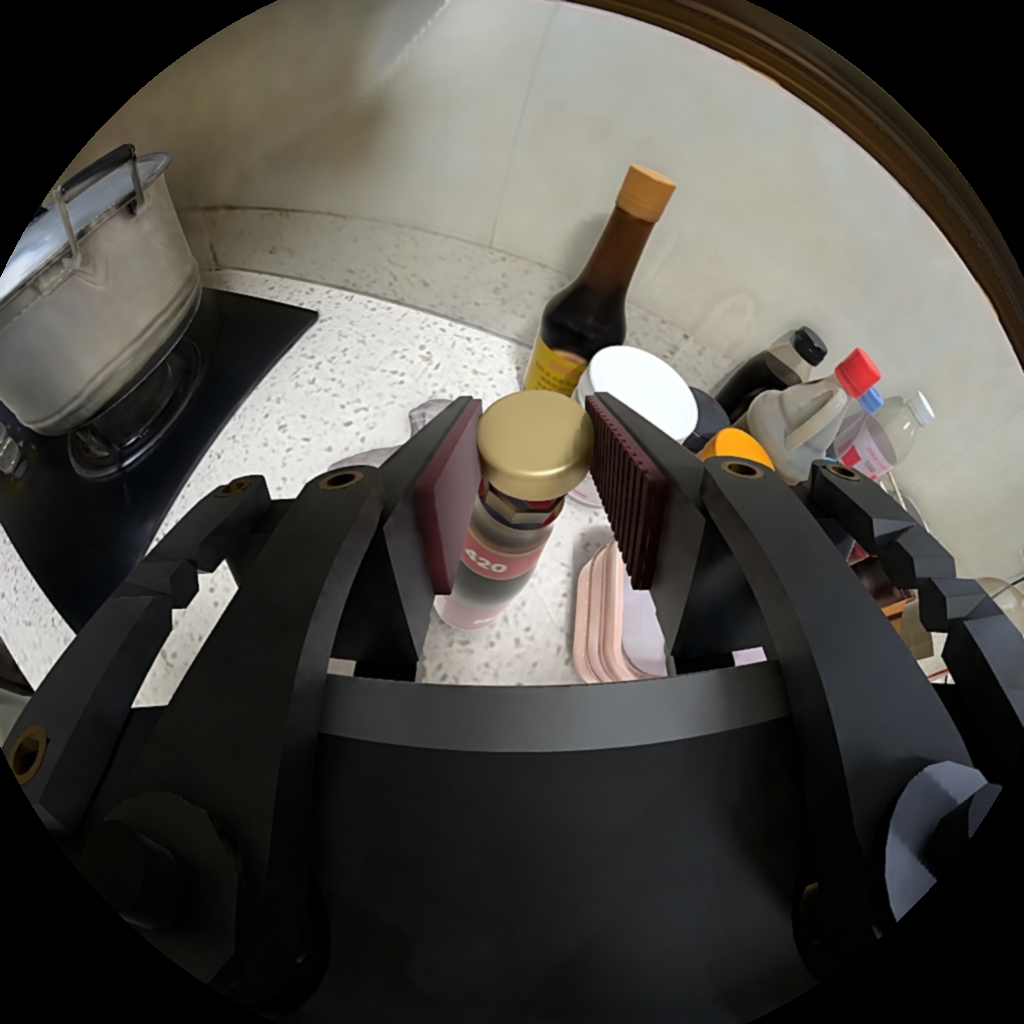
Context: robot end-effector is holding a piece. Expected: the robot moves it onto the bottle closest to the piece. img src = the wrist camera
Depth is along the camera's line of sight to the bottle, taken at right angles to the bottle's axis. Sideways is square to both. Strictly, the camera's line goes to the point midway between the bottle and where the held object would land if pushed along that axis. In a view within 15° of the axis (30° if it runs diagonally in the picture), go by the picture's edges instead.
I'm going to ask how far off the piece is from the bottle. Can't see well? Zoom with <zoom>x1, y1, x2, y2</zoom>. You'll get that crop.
<zoom>450, 370, 610, 530</zoom>
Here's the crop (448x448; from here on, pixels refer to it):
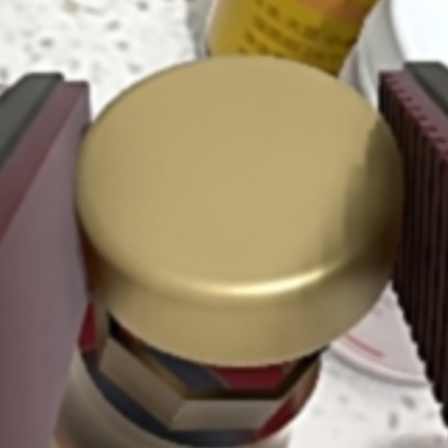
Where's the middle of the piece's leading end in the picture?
[239, 236]
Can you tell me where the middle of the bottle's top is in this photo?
[220, 294]
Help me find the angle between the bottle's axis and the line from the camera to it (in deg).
33
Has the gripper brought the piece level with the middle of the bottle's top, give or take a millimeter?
no
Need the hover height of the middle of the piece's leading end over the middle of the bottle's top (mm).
9
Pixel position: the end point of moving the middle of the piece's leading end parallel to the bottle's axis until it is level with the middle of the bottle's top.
[218, 280]
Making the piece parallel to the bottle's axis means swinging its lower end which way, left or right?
left
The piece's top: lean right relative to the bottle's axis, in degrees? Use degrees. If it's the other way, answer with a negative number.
-17
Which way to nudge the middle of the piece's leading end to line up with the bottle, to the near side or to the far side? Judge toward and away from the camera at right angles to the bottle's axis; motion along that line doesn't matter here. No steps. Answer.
near side
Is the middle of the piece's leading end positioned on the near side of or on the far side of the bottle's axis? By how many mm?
2 mm to the far side
